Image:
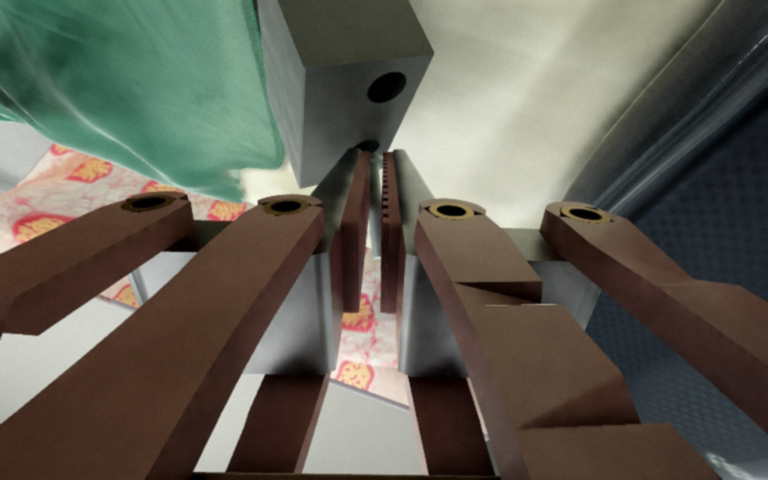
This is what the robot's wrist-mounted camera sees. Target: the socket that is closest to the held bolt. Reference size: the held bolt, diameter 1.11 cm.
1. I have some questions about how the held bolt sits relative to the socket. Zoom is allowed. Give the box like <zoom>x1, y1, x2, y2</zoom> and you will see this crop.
<zoom>300, 90, 480, 270</zoom>
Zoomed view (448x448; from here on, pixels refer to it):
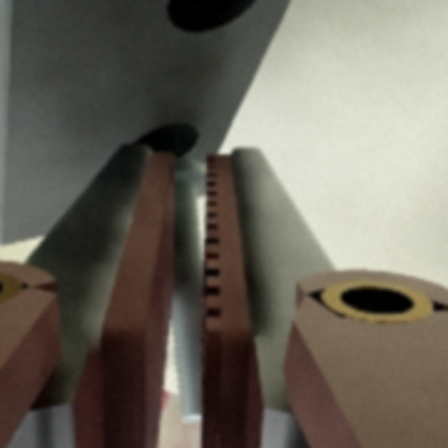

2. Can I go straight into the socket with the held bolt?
No. Swing the held bolt's back end 14.6° to the right, pivoting on its leading end. Move the held bolt 0.23 cm away from the viewer. Then slide it straight in.
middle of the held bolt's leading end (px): [173, 166]
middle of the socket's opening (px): [161, 147]
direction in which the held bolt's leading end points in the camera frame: [-0.12, -0.97, 0.20]
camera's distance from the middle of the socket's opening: 12.6 cm
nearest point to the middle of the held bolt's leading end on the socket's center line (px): [172, 174]
